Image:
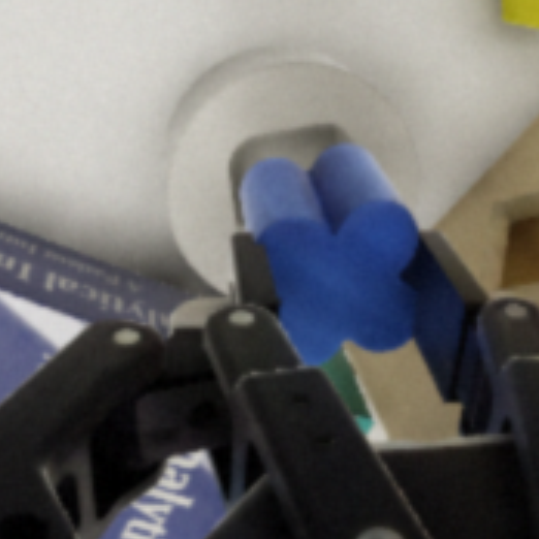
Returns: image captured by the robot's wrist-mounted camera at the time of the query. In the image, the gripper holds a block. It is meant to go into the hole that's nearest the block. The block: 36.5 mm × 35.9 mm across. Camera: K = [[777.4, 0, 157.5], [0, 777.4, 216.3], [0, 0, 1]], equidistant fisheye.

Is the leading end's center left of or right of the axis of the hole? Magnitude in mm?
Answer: Right, 0.4 mm
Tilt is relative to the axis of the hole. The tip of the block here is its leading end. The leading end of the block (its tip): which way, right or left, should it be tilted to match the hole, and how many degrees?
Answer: Left, 4°
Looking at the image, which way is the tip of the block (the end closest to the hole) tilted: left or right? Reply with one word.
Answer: right
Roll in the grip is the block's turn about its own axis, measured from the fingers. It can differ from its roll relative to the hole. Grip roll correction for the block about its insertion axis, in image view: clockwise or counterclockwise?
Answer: clockwise
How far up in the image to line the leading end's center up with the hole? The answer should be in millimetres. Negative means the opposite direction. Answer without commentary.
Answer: -0.3
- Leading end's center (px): [314, 217]
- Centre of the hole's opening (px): [297, 192]
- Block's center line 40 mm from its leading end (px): [341, 288]
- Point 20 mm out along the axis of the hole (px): [312, 216]
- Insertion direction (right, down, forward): [-0.03, -0.34, 0.94]
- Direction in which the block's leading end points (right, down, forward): [0.04, -0.37, 0.93]
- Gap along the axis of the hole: 21.1 mm
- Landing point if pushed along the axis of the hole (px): [298, 191]
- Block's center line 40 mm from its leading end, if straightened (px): [355, 282]
